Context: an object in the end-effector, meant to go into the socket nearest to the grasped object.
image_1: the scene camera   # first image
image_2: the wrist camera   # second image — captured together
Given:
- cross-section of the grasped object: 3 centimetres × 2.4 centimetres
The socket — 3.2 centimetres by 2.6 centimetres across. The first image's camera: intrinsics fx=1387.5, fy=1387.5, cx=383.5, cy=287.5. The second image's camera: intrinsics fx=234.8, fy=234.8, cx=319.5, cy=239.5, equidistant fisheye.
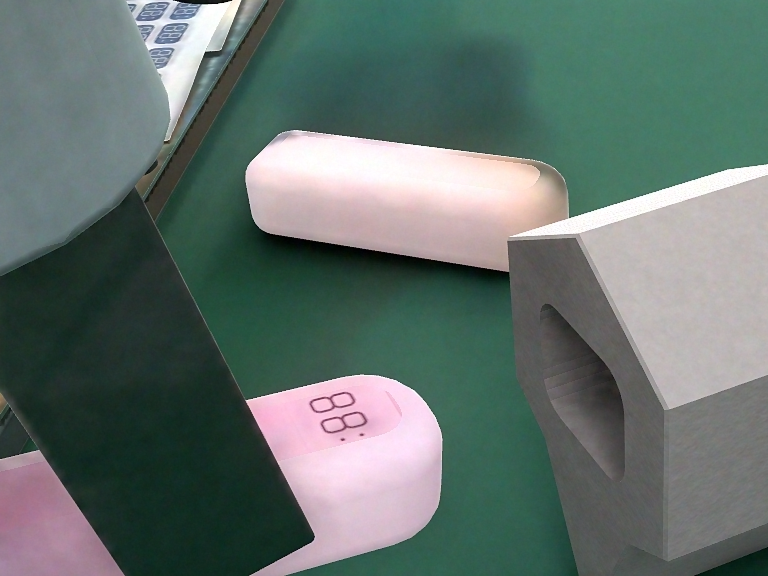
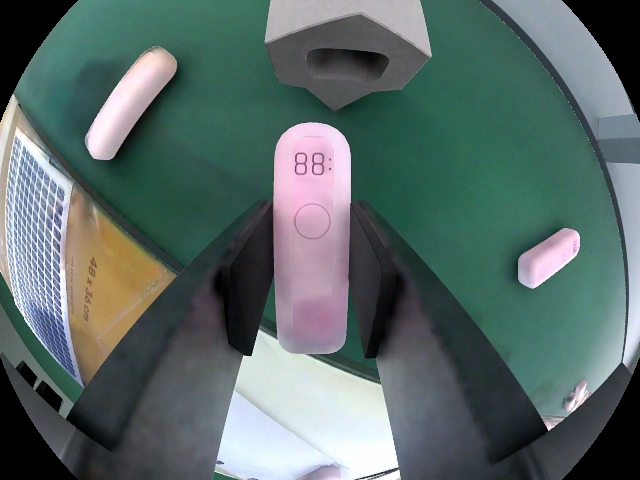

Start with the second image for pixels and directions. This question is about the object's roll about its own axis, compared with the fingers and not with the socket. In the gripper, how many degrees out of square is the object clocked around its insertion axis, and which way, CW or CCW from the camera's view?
2° CW
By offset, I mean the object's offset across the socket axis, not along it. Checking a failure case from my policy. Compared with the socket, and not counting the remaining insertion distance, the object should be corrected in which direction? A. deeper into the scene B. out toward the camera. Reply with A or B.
B
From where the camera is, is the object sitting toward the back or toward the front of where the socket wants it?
back
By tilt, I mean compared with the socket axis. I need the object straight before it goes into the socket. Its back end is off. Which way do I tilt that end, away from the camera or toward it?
Away from the camera.
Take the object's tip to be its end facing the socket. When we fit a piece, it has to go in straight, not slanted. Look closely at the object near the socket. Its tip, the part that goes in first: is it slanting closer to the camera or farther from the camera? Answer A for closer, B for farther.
B
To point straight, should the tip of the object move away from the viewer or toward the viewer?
toward
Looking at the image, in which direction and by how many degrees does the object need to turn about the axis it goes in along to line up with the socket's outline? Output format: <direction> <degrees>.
counterclockwise 2
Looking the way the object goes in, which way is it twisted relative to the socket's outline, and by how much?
Clockwise, 2°
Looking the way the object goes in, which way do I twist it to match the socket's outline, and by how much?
Counterclockwise, 2°
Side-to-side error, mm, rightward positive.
-13 mm
